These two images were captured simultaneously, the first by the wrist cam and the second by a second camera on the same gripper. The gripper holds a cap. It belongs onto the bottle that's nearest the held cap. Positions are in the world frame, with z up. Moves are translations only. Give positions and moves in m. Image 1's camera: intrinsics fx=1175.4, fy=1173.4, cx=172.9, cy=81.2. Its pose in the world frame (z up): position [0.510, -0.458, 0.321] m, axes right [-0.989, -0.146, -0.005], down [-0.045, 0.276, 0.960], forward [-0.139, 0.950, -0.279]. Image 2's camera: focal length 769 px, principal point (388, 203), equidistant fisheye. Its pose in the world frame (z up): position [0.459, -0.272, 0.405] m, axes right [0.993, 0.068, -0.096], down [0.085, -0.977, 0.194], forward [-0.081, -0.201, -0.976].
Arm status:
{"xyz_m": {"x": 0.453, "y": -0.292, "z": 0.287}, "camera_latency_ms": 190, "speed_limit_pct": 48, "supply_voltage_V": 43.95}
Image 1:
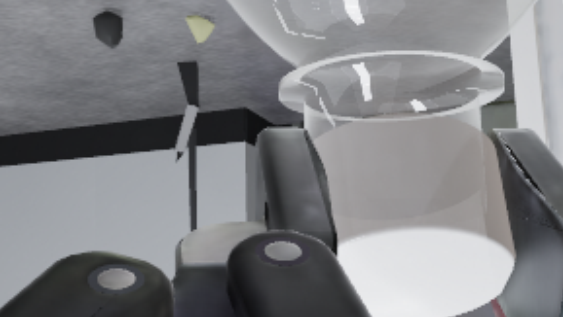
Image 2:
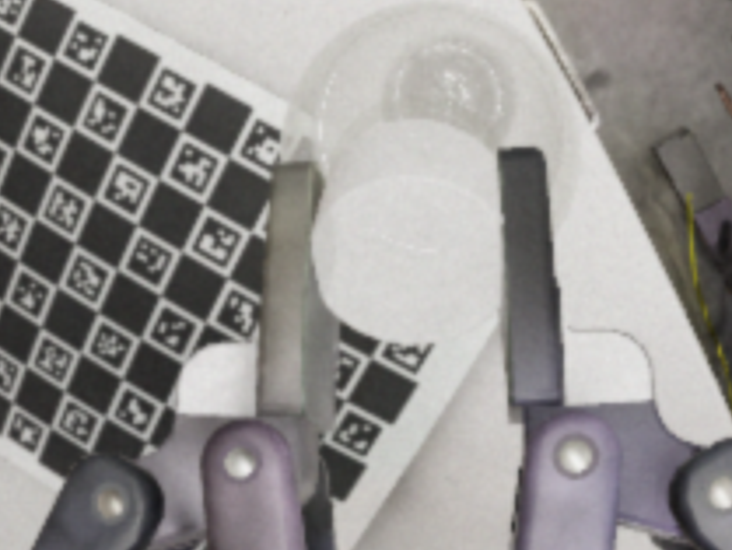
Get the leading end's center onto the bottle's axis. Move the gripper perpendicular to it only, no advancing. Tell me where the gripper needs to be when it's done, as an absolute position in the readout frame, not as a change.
{"x": 0.453, "y": -0.292, "z": 0.287}
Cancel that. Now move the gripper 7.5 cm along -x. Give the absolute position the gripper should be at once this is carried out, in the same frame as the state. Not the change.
{"x": 0.378, "y": -0.292, "z": 0.287}
